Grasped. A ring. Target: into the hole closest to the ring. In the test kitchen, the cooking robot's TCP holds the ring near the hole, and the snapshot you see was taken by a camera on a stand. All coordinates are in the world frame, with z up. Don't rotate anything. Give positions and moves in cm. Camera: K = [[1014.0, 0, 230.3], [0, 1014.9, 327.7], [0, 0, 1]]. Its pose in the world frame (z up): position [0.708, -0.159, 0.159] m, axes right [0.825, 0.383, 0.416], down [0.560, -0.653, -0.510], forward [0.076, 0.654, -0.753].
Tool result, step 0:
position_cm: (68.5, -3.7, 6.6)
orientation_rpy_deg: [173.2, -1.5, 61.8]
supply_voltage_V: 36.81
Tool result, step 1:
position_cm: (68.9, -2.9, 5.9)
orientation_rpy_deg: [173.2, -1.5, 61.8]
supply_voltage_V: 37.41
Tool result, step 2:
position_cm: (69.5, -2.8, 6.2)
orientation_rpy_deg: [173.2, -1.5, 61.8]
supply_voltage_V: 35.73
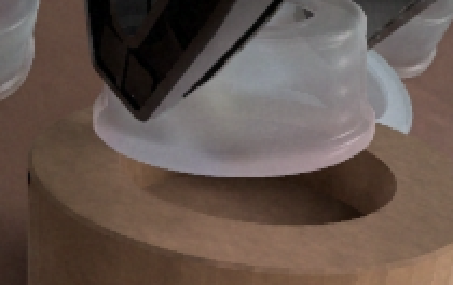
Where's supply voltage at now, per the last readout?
35.73 V

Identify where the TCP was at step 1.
(68.9, -2.9, 5.9)

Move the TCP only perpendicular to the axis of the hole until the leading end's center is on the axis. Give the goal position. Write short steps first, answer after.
Now at (69.5, -2.8, 6.2)
Move by (0.4, 0.2, 0.2)
x: 69.5 + 0.4 = 69.9
y: -2.8 + 0.2 = -2.6
z: 6.2 + 0.2 = 6.4
Final answer: (69.9, -2.6, 6.4)
